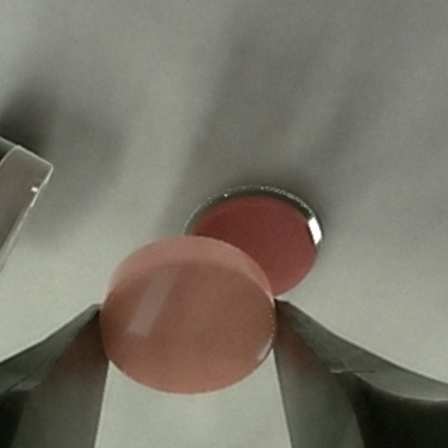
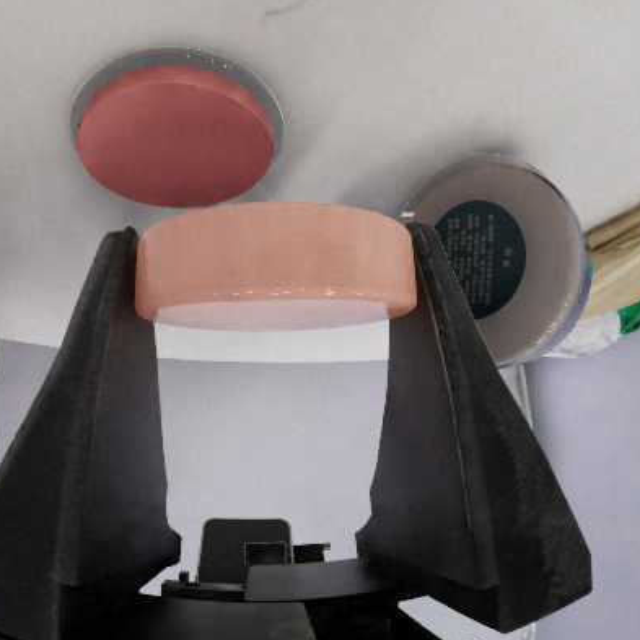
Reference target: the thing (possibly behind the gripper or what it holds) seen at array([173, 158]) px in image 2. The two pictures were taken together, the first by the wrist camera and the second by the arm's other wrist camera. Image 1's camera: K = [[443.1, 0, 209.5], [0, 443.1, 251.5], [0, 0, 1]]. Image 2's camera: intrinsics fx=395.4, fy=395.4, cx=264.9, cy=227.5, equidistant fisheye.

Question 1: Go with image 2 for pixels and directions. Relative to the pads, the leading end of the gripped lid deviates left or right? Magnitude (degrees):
0°
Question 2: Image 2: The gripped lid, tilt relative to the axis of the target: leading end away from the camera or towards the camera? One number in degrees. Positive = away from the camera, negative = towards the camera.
-8
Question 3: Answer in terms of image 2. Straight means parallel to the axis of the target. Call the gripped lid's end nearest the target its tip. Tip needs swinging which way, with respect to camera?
Away from the camera.
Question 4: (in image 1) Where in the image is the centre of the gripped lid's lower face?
x=188, y=307
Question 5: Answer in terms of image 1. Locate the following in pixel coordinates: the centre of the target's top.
x=251, y=258
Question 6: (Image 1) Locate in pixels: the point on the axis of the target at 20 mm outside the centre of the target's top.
x=255, y=296
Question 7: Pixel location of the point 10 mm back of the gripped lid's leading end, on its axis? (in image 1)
x=188, y=328
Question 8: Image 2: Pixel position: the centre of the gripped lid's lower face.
x=274, y=254
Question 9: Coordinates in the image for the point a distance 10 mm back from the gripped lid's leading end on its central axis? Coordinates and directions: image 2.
x=275, y=302
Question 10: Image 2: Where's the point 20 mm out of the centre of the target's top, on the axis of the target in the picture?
x=167, y=232
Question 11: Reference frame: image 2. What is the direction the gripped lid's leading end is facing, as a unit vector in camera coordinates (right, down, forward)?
[-0.01, -0.94, 0.34]
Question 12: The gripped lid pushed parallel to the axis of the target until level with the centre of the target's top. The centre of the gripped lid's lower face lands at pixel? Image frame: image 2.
x=267, y=155
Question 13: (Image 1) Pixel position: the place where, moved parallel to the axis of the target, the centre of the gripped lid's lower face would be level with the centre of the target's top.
x=191, y=256
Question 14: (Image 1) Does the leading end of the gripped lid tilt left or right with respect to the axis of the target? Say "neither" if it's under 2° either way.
left
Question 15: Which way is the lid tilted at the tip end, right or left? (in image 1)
Left
